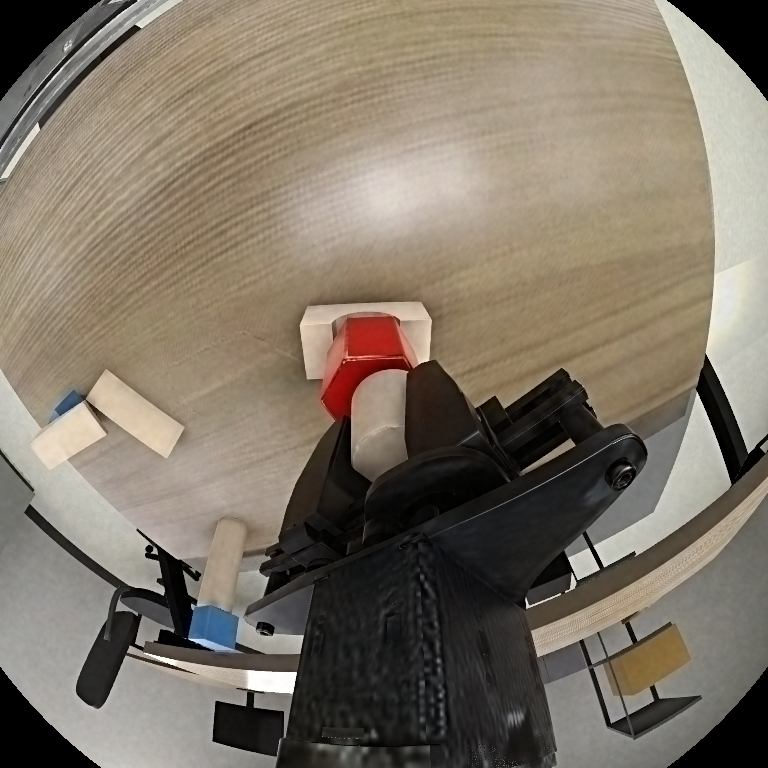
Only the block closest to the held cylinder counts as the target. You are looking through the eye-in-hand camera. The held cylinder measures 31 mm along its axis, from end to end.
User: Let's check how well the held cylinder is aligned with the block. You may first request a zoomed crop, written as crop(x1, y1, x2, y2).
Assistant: crop(290, 270, 530, 510)
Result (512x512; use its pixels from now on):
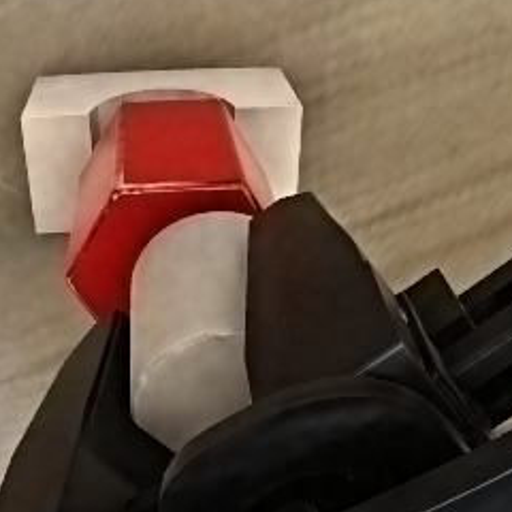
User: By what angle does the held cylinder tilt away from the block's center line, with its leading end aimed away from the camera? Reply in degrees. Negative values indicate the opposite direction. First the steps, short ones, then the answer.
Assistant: If it were straight, the held cylinder would be seen about 36° from end-on
It's seen about 35° from end-on
Its back end leans 36 - 35 = 1° closer to the camera, so its leading end points farther from the camera
Answer: 1
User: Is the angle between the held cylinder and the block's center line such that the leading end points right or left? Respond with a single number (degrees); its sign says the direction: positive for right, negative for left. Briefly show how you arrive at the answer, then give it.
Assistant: Leading end at [216, 283]
30 mm back along its center line: [235, 407]
If it were straight, that would be at [237, 407]
The difference has a component of 1.2 px left
At about 7.24 px/mm, that's 1.2 / 7.24 = 0.2 mm
Its back end leans asin(0.2 / 30) = 0° that way
Answer: 0
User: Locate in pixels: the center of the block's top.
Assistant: [181, 280]
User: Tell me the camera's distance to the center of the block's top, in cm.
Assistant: 12.3 cm
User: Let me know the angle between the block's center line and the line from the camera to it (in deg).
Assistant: 35°
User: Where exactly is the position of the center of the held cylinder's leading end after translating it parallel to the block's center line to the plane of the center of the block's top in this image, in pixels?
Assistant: [214, 273]
